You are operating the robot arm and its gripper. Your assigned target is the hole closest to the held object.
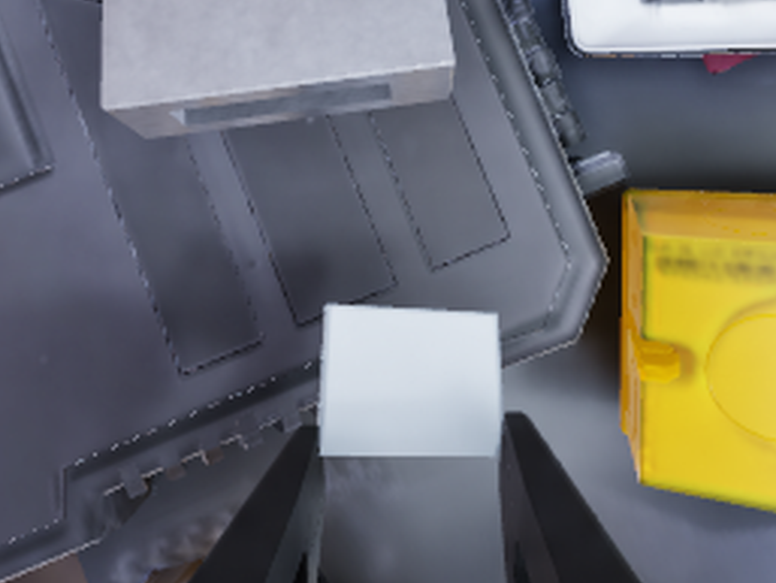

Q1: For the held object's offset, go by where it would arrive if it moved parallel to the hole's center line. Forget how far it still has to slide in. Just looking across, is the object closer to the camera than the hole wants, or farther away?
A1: farther away
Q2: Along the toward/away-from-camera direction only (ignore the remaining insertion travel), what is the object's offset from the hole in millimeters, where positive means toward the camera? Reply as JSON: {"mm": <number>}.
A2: {"mm": -15}
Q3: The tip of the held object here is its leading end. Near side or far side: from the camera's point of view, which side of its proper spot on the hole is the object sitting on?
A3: Far side
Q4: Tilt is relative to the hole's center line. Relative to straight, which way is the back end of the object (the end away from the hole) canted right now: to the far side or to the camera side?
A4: Camera side
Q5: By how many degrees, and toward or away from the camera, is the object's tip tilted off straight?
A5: 8.3 degrees, away from the camera.
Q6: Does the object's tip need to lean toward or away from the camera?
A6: It needs to lean toward the camera.
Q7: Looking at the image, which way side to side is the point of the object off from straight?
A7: Right
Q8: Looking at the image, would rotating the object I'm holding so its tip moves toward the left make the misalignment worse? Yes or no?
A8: No
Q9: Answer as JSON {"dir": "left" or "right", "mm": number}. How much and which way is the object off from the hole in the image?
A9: {"dir": "right", "mm": 16}
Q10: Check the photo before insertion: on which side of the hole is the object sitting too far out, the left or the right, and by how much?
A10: The right, 16 mm
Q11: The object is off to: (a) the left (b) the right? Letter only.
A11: b
